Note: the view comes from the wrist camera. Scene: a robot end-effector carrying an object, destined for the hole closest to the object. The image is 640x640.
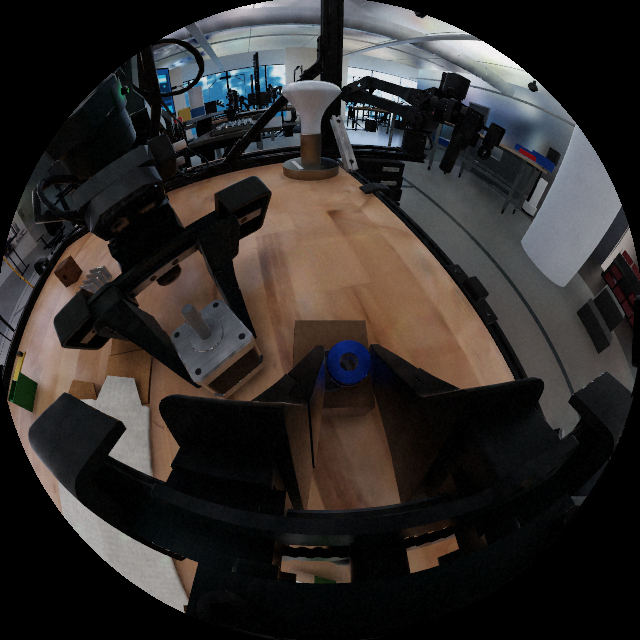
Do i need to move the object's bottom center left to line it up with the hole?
Yes

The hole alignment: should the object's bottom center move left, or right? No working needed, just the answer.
Left

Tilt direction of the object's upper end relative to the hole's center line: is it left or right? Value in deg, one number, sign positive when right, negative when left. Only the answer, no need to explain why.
-1

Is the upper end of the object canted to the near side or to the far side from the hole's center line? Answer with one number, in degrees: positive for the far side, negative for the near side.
-11

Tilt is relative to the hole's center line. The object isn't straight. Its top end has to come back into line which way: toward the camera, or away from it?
away

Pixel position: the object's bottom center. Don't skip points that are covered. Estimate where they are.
[347, 367]

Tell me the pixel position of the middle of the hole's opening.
[329, 369]

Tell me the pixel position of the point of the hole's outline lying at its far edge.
[334, 351]

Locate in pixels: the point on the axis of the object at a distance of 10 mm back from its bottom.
[348, 363]

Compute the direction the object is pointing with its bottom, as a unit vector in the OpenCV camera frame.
[0.05, 0.39, 0.92]

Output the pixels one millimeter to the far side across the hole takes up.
1.8

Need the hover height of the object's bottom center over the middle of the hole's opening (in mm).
7.4 mm

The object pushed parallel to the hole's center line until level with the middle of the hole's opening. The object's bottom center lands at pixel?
[345, 372]

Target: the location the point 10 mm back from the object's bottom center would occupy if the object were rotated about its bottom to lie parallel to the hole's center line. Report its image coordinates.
[349, 359]
